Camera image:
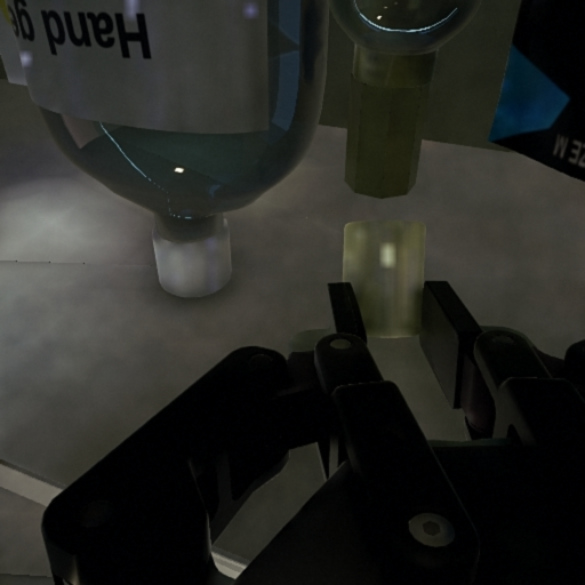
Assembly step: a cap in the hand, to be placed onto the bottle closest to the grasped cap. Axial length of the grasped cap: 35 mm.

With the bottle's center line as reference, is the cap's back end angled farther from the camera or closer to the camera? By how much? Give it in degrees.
closer, 34°

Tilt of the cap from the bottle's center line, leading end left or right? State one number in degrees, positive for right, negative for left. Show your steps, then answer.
Leading end at (384, 222)
30 mm back along its center line: (383, 319)
If it were straight, that would be at (376, 298)
The difference has a component of 8.5 px right
At about 3.08 px/mm, that's 8.5 / 3.08 = 2.8 mm
Its back end leans asin(2.8 / 30) = 5° that way, so its leading end points left
So: -5
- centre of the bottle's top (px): (379, 182)
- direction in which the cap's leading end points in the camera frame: [0.01, -1.00, -0.05]
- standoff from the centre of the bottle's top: 13.6 mm
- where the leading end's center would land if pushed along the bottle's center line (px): (389, 182)
